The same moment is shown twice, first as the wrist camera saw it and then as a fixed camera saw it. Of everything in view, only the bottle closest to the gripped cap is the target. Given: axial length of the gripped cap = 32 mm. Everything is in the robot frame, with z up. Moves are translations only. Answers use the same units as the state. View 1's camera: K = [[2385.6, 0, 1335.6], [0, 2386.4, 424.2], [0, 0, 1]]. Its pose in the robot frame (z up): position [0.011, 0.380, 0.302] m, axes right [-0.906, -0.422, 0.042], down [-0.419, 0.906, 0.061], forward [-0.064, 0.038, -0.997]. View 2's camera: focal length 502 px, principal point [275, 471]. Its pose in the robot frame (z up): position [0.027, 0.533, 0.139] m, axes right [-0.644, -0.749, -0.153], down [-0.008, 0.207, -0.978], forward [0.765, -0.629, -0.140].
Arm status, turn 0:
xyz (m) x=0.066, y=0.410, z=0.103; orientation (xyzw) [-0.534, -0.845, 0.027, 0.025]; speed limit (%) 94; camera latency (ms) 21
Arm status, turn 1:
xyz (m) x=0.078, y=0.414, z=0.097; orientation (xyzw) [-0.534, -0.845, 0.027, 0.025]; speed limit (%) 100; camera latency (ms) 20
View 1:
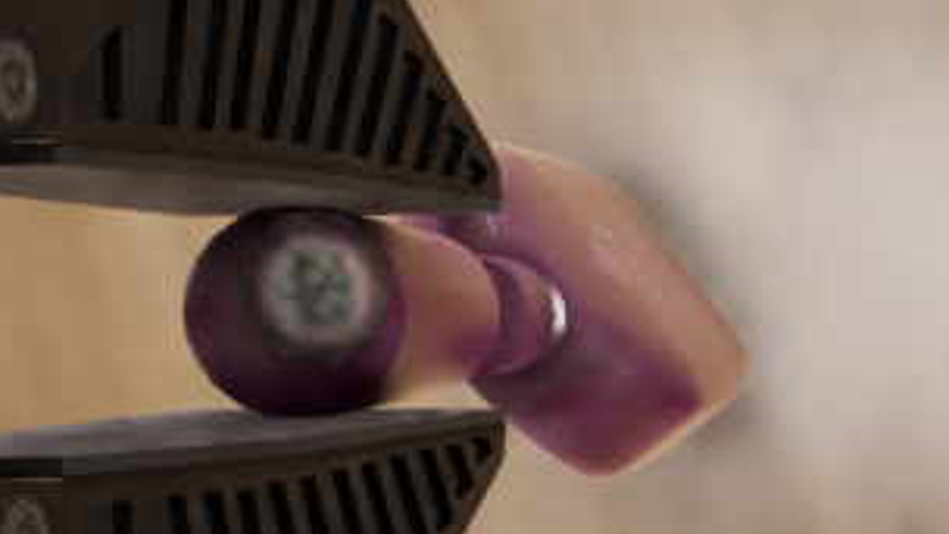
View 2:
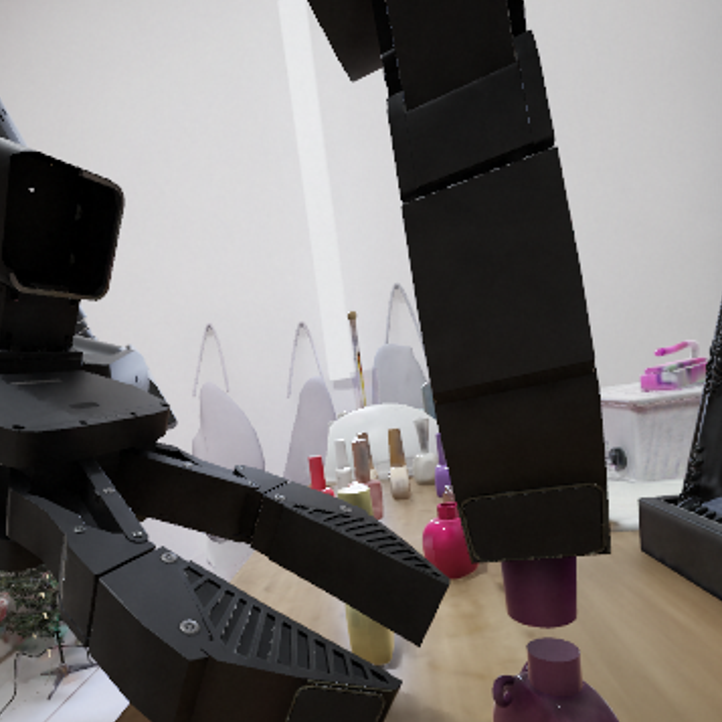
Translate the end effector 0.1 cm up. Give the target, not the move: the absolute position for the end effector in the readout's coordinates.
x=0.078, y=0.414, z=0.098
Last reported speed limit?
100%
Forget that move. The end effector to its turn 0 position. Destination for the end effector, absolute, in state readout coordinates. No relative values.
x=0.066, y=0.410, z=0.103
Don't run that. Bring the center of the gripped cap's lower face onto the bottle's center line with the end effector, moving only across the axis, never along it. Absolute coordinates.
x=0.076, y=0.414, z=0.097
